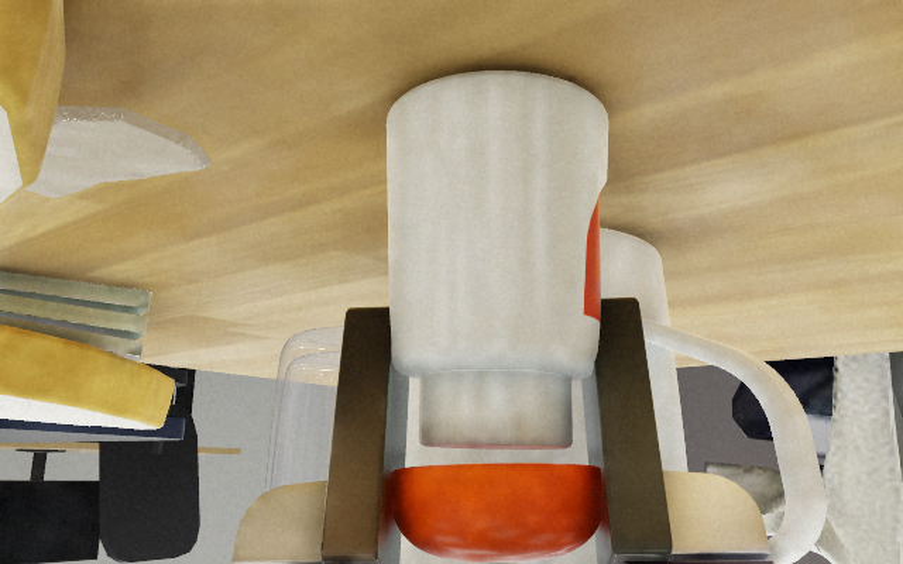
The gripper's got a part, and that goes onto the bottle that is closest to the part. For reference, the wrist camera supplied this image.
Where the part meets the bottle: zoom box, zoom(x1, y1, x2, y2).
zoom(350, 224, 690, 564)
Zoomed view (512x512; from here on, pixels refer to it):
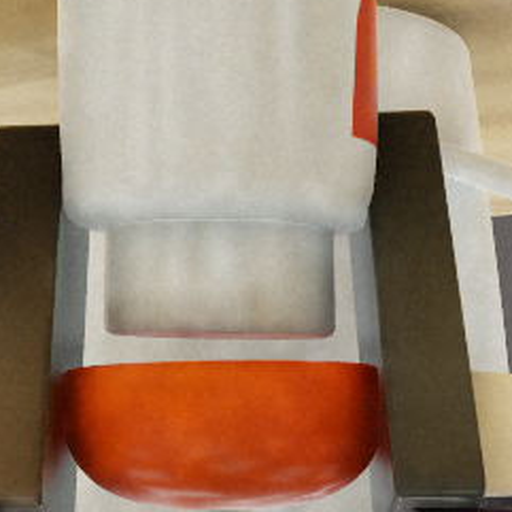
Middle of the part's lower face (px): (220, 369)
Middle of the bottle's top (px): (218, 336)
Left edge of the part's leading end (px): (61, 372)
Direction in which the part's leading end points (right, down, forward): [-0.01, -0.96, 0.29]
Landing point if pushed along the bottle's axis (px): (221, 335)
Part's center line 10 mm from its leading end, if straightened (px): (220, 482)
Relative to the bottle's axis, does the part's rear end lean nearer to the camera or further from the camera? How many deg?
Nearer, 3°
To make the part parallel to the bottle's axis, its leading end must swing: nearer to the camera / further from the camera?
Nearer
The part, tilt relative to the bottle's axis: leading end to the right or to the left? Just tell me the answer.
Left
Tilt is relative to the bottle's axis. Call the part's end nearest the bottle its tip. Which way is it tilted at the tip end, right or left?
left
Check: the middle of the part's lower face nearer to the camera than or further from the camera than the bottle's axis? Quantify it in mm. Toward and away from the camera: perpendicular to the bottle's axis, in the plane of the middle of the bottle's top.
Hard to tell from this view: somewhere between 14 mm nearer and 13 mm further. I'd look again from closer, or from another side.
